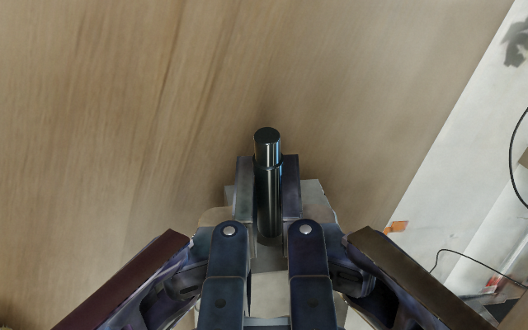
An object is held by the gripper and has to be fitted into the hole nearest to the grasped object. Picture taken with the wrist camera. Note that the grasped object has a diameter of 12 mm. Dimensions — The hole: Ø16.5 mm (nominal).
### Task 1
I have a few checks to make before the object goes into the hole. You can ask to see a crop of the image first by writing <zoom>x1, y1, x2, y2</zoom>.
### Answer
<zoom>200, 120, 350, 270</zoom>
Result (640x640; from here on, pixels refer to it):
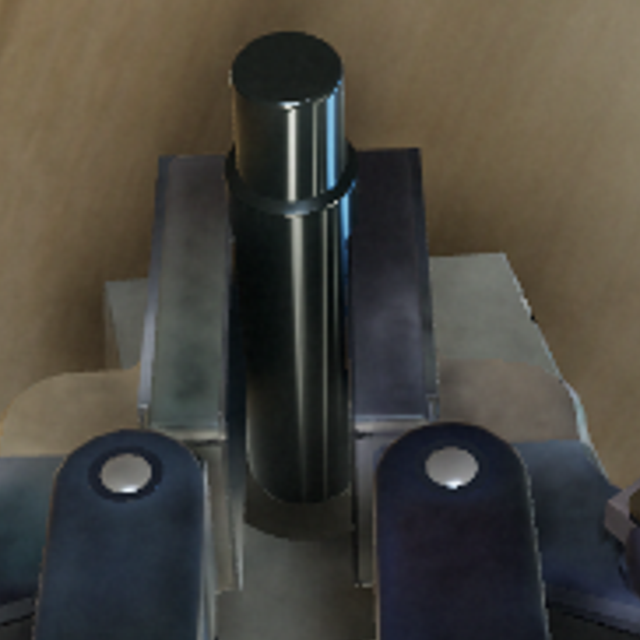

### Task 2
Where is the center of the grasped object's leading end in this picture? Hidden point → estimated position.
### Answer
[305, 458]

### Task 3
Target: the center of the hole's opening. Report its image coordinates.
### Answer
[300, 485]

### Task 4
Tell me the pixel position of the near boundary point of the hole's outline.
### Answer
[297, 540]

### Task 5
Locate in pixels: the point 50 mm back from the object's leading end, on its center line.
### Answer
[289, 120]

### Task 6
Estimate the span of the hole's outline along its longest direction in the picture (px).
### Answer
156 px

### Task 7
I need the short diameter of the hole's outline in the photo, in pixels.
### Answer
106 px

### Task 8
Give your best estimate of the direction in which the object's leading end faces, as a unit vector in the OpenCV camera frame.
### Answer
[0.04, 0.68, 0.73]

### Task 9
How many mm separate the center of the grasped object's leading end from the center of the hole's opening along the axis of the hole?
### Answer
3 mm

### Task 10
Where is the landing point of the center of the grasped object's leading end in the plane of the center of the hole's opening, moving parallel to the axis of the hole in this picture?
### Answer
[304, 482]

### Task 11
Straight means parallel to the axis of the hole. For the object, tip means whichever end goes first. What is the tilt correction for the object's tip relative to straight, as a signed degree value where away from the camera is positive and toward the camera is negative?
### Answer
-13°

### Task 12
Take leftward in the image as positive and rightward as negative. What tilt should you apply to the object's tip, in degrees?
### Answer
4°

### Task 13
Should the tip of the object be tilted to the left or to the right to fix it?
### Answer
The tip should be tilted to the left.

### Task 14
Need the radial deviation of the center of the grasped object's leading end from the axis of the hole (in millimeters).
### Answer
1 mm
